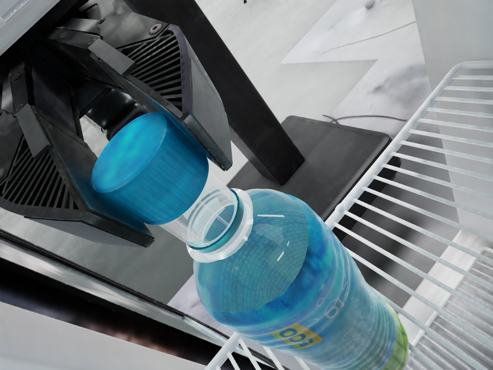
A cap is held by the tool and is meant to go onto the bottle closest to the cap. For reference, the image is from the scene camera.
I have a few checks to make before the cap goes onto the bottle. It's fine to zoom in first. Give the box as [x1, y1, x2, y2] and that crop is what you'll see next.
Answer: [120, 100, 250, 230]
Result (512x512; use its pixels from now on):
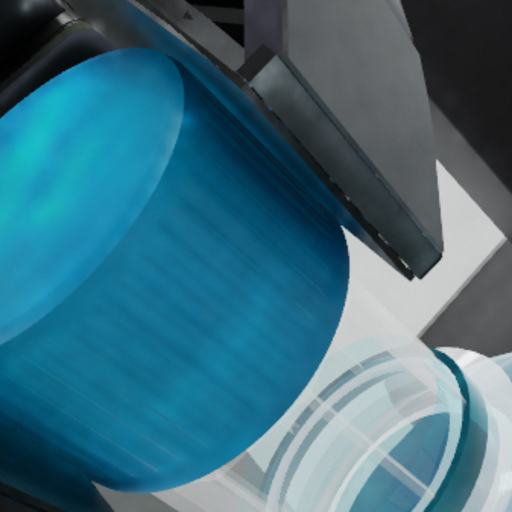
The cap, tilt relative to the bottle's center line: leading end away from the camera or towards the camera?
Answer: Away
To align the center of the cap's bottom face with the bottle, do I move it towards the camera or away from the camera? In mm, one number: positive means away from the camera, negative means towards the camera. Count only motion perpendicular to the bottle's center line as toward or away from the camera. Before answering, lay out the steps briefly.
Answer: Leading end at (203,330), bottle at (236,363)
Gap along the axis ≈ 2.8 mm
Pushed straight on, it lands at (226,349)
Its miss has a component of 18.0 px away from the camera
Scale that way ≈ 5.11 px/mm
Offset = 18.0 / 5.11 = 3.5 mm
=> -3.5
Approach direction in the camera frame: [0.56, 0.58, 0.59]
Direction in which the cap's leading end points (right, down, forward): [0.46, 0.52, 0.72]
